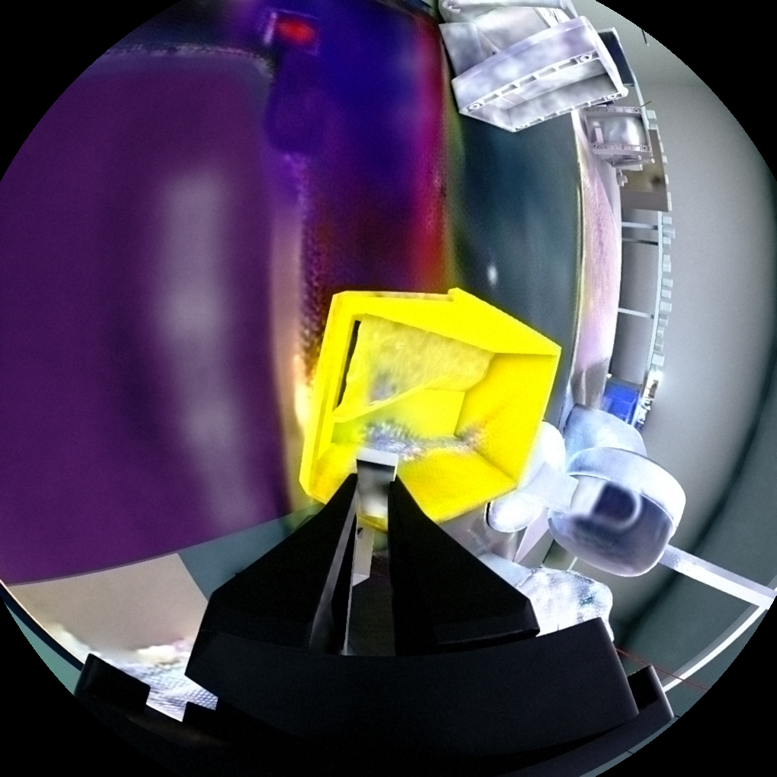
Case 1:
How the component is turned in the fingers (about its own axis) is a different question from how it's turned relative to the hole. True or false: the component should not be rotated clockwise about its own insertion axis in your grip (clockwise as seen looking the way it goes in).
True

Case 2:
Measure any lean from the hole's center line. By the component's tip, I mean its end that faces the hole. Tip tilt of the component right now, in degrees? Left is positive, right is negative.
-15°

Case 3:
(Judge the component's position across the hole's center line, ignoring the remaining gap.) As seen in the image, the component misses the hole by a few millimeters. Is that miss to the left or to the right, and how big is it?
To the right, 6.9 mm

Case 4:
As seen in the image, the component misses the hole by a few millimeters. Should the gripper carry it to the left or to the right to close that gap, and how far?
To the left, 6.9 mm

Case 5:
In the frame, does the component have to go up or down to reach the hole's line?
It has to go down in the frame.

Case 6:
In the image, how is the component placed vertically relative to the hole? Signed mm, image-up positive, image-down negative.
+1.7 mm

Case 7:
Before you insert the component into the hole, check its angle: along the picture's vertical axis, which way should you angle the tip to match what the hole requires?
Down

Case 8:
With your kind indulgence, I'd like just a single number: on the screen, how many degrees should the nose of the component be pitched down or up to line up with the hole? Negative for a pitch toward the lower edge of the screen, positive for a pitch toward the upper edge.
-3°

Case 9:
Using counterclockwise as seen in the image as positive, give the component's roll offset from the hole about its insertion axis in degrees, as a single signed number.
-5

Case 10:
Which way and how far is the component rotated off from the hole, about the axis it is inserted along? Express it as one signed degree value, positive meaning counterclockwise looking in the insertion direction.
-5°
